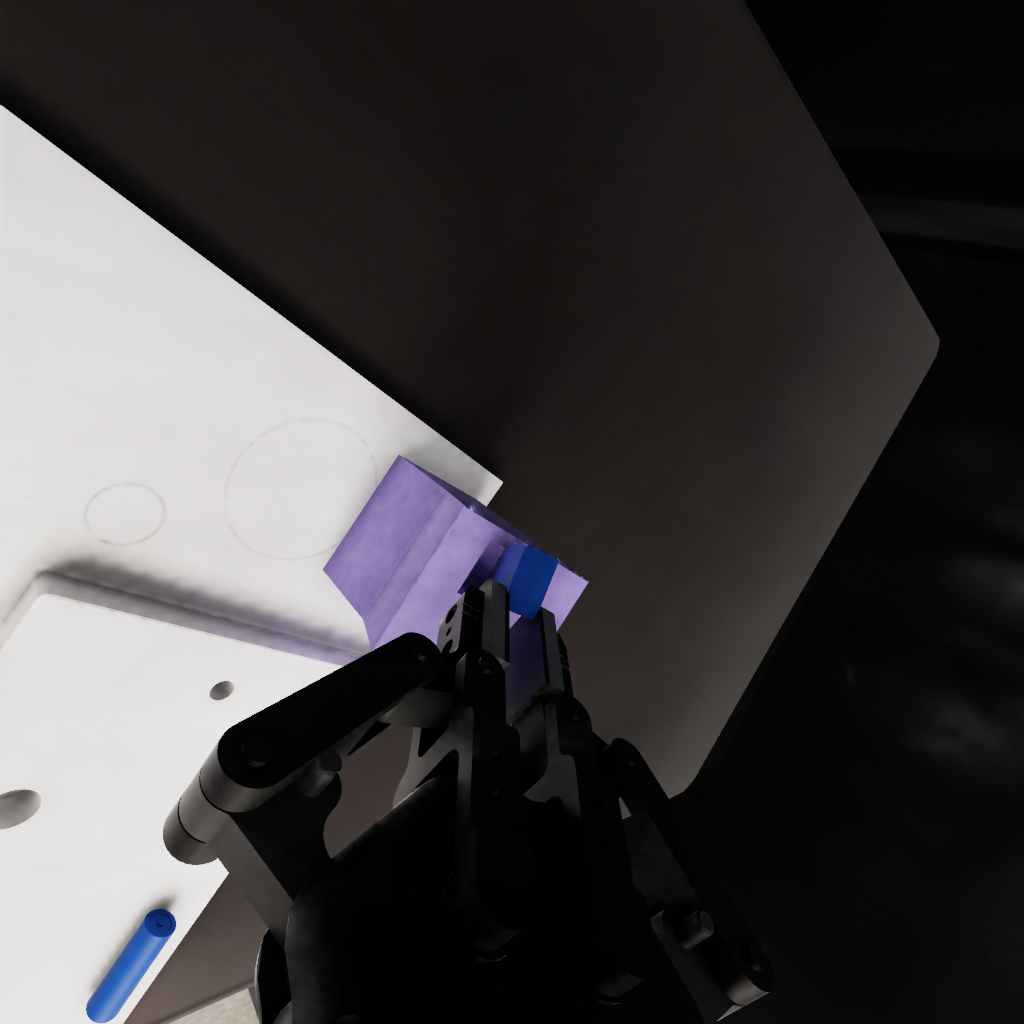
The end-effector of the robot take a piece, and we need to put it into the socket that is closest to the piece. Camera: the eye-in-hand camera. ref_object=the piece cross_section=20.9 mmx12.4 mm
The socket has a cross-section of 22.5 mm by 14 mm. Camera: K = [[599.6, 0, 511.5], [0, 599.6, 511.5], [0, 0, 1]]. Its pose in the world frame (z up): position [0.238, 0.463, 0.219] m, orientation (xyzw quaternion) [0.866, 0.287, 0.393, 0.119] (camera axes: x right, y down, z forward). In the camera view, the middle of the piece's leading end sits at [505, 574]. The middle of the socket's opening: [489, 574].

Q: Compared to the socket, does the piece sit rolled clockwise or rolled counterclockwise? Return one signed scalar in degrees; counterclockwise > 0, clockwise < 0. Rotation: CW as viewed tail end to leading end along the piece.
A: +7

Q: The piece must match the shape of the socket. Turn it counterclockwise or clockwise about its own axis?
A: Clockwise
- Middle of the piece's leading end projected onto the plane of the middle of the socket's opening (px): [500, 569]

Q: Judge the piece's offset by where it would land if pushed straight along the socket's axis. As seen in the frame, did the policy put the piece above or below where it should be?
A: Above

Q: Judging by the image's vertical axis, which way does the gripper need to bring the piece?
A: Down

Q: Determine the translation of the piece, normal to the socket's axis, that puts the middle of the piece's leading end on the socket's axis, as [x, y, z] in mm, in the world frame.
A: [-2.3, -3.8, -1.0]

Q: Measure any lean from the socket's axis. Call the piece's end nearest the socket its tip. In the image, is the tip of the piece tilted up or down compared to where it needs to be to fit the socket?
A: down

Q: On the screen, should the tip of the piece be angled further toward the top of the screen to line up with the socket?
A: Yes

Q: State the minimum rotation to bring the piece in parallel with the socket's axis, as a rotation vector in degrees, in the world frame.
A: [8, 8, 4]
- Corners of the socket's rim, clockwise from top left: [491, 539], [520, 557], [488, 609], [457, 592]
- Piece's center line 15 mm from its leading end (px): [519, 579]
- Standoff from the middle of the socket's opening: 0.49 cm
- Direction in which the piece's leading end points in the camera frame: [-0.32, -0.01, 0.95]

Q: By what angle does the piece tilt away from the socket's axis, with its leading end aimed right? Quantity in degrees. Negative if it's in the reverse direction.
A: +1

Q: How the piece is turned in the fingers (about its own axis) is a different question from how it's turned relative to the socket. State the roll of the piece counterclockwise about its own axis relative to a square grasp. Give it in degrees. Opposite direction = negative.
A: +7

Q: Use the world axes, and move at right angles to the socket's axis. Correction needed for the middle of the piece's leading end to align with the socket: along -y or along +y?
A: -y
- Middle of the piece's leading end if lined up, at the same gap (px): [493, 579]
